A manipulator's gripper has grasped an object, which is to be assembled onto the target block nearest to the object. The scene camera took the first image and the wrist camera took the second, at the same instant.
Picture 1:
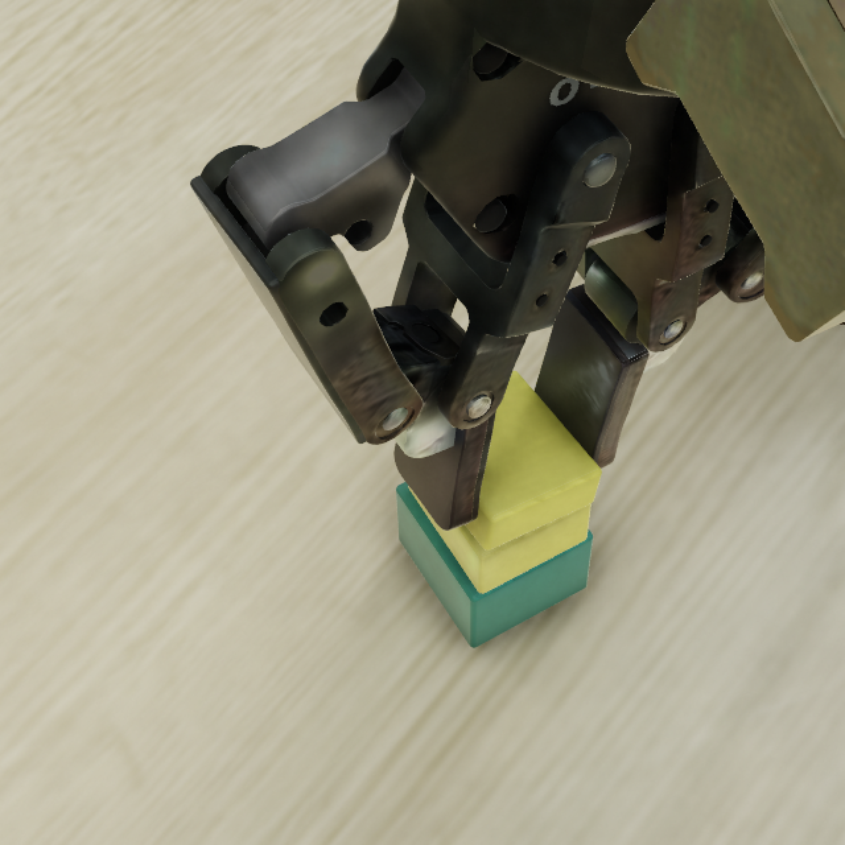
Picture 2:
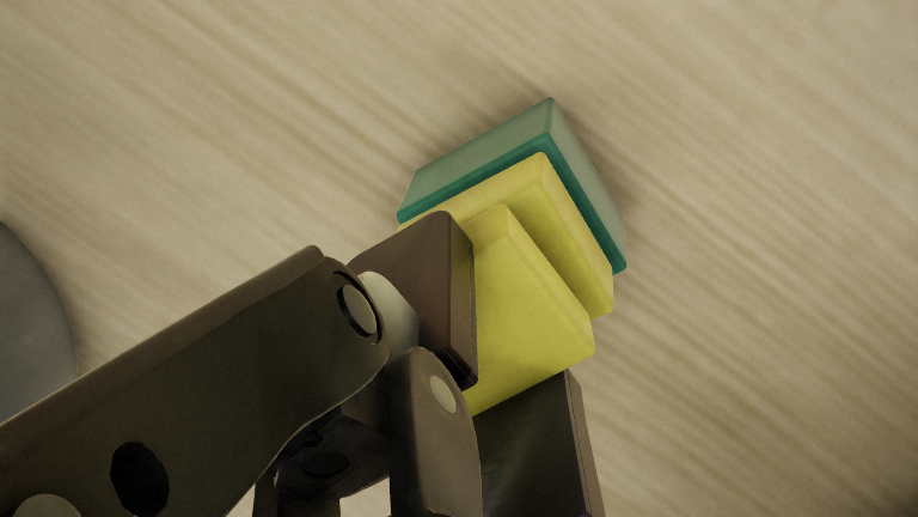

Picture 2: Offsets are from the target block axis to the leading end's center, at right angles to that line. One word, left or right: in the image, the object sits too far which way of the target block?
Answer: left
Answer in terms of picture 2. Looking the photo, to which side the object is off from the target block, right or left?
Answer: Left
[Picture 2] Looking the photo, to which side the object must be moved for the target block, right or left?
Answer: Right
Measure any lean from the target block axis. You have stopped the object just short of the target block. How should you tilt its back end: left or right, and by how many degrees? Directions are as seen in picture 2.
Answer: Left, 9°
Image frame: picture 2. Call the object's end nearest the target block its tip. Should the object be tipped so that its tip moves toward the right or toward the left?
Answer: Its tip should move toward the right.
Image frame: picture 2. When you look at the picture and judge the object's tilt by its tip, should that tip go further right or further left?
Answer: The tip should go further right.
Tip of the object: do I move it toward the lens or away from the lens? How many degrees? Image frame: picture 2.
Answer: Away from the lens, 6°
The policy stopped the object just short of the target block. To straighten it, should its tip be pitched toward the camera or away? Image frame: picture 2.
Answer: Its tip should be pitched away from the camera.
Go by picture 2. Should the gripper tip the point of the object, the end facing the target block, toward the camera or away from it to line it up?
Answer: Away from it
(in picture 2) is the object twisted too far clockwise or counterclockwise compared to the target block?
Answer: counterclockwise
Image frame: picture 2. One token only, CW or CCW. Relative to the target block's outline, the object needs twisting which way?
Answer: CW
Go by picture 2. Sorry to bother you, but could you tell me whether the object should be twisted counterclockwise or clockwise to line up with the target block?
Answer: Clockwise
